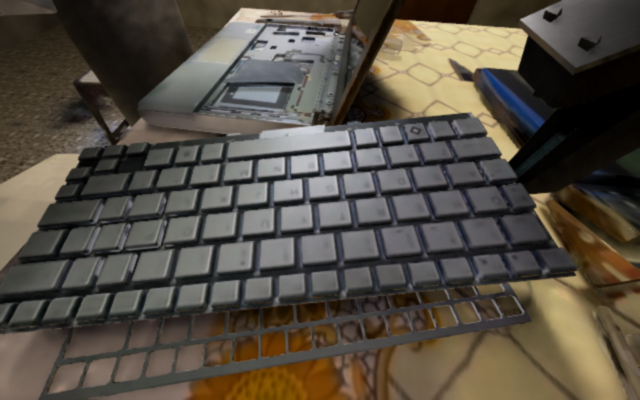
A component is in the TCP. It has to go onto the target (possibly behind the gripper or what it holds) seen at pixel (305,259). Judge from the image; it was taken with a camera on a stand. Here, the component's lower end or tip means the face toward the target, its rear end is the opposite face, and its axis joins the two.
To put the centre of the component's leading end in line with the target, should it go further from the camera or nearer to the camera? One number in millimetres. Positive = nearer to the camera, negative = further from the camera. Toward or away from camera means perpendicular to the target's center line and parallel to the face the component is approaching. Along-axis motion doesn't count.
17.3
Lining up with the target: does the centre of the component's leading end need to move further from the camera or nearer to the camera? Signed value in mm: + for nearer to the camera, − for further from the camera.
17.3
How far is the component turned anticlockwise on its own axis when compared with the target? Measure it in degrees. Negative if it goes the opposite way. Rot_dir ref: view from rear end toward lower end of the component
-3
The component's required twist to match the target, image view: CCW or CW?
CCW
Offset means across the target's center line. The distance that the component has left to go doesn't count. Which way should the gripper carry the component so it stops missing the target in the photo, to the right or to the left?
It should carry it to the right.
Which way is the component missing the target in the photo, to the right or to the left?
It's missing it to the left.
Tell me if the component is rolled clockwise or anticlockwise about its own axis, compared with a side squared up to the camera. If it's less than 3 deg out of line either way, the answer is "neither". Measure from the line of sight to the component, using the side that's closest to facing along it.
clockwise
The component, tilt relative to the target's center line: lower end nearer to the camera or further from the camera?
further
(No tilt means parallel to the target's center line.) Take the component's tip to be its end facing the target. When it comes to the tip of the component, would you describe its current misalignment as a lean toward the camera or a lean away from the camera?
Away
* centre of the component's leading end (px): (279, 198)
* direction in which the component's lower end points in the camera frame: [0.05, 0.52, 0.85]
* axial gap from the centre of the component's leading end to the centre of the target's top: 45.6 mm
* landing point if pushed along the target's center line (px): (285, 238)
